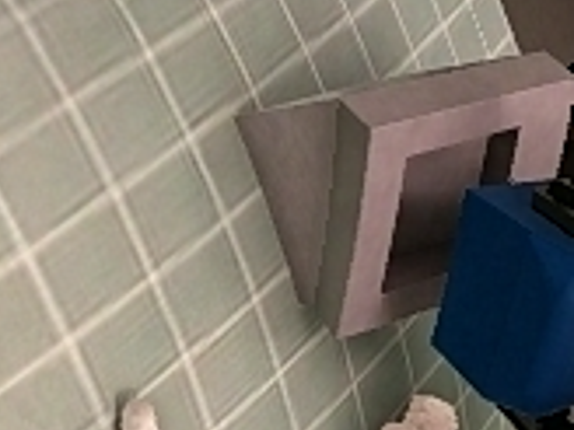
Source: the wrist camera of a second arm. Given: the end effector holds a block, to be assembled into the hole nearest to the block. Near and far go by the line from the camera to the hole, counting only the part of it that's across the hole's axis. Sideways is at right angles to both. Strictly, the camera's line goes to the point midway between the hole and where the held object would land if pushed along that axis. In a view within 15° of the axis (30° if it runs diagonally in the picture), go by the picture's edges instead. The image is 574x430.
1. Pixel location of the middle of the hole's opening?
(452, 212)
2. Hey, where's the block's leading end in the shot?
(498, 261)
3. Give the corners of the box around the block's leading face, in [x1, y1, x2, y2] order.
[429, 178, 557, 345]
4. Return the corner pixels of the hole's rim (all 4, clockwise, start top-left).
(406, 157), (520, 125), (487, 259), (379, 294)
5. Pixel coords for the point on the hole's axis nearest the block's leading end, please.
(493, 262)
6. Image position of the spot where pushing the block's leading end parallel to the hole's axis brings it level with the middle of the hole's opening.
(457, 212)
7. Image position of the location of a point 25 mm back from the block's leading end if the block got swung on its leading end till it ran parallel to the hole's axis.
(533, 306)
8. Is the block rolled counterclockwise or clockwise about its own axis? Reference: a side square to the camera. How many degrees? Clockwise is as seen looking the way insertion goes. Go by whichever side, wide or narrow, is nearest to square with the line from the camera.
counterclockwise, 26.6°
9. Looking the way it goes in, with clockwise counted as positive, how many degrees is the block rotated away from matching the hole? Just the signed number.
+9.6
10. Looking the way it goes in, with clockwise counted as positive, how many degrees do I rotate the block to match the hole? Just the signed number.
-9.6
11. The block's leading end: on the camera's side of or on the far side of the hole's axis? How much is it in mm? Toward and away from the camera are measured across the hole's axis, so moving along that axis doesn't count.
Hard to tell from this view: somewhere between 2.0 mm to the camera's side and 10.0 mm to the far side. A closer look or another angle would help.
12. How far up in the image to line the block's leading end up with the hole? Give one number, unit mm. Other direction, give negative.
-1.7
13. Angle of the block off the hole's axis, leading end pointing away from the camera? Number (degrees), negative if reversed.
5.4
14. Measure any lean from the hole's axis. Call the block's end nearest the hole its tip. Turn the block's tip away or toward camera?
toward
